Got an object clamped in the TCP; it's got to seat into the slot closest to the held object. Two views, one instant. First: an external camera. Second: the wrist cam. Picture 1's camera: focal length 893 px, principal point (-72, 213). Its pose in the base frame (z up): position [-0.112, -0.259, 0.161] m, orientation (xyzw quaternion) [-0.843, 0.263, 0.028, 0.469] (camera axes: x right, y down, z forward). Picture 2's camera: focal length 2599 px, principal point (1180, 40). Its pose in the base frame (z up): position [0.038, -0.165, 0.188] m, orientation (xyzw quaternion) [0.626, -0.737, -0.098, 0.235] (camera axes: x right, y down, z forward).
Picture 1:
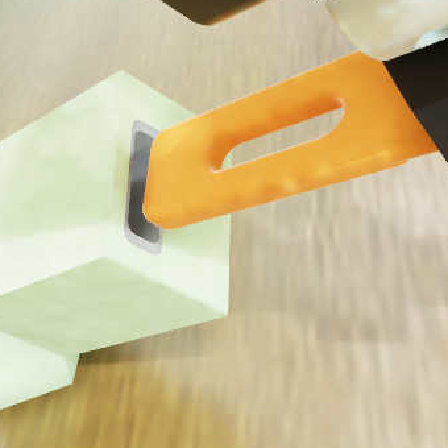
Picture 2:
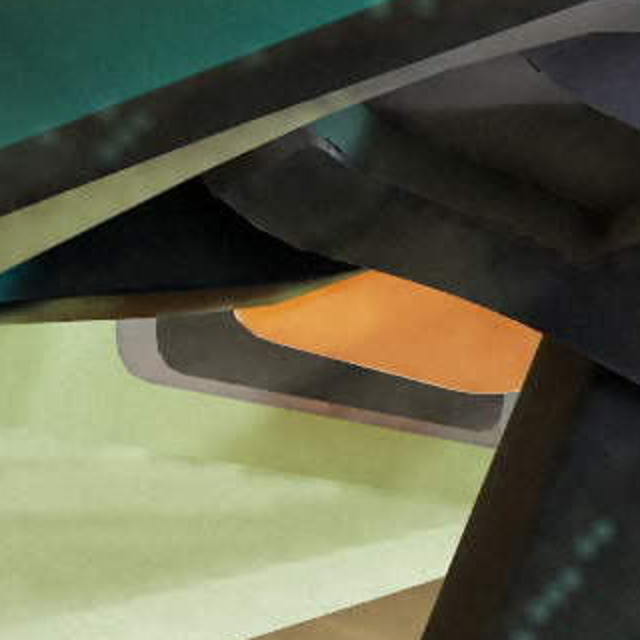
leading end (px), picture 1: (154, 183)
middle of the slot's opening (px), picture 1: (146, 185)
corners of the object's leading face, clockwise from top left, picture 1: (148, 135), (170, 148), (159, 232), (137, 219)
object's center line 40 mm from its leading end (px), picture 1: (350, 114)
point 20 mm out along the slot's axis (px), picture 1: (231, 148)
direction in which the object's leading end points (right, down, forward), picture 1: [-0.55, 0.24, 0.80]
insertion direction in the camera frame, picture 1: [-0.54, 0.30, 0.79]
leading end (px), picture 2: (357, 323)
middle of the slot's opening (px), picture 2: (341, 335)
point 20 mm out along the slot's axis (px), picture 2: (573, 238)
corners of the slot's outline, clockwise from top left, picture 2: (164, 223), (506, 305), (502, 436), (152, 368)
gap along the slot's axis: 2 mm
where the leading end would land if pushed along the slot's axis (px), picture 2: (340, 330)
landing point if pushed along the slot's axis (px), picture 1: (147, 186)

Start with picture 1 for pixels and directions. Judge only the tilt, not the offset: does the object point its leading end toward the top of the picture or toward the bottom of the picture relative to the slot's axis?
up

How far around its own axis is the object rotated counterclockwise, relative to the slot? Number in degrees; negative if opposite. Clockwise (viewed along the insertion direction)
-1
